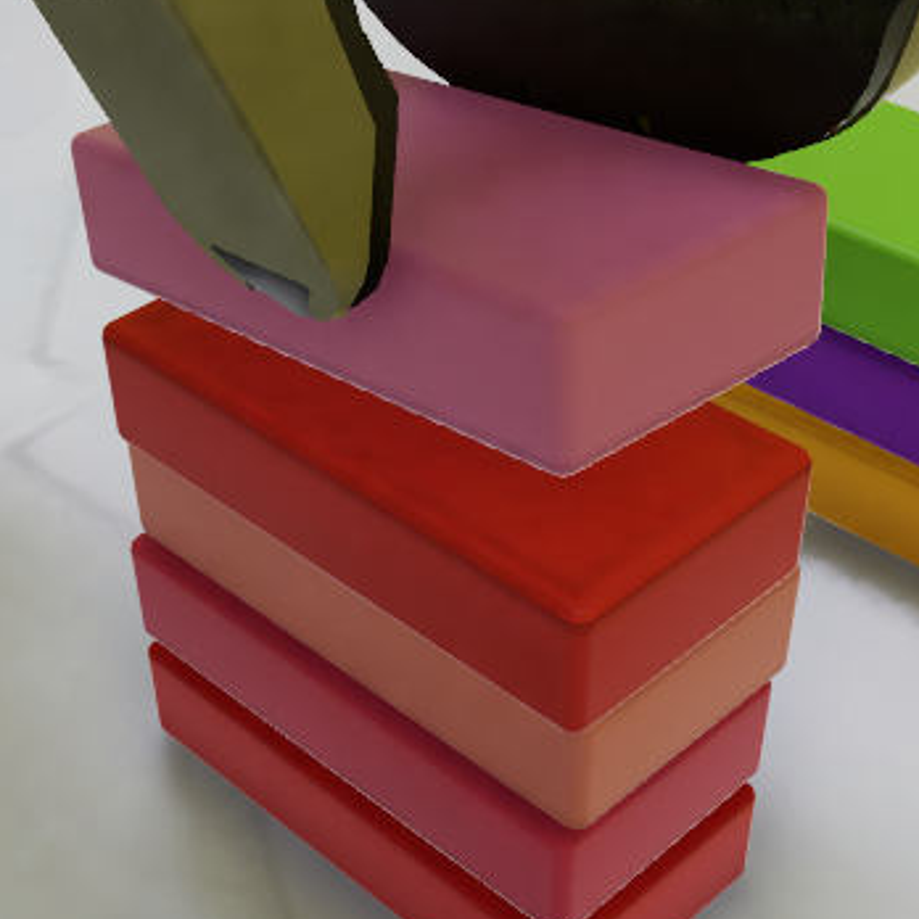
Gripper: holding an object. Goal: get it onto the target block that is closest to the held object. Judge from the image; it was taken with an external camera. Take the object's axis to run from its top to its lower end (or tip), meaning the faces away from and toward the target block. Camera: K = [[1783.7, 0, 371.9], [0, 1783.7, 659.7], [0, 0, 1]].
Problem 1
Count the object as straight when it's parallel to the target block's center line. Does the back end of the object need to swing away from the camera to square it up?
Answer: No
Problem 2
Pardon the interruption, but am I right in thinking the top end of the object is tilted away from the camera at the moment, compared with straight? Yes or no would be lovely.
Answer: Yes
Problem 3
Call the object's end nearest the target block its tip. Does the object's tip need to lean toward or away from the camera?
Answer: It needs to lean away from the camera.
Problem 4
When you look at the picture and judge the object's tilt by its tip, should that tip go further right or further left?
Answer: The tip should go further left.
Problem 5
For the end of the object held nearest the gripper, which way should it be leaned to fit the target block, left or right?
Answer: right
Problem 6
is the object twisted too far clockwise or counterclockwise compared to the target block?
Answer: clockwise
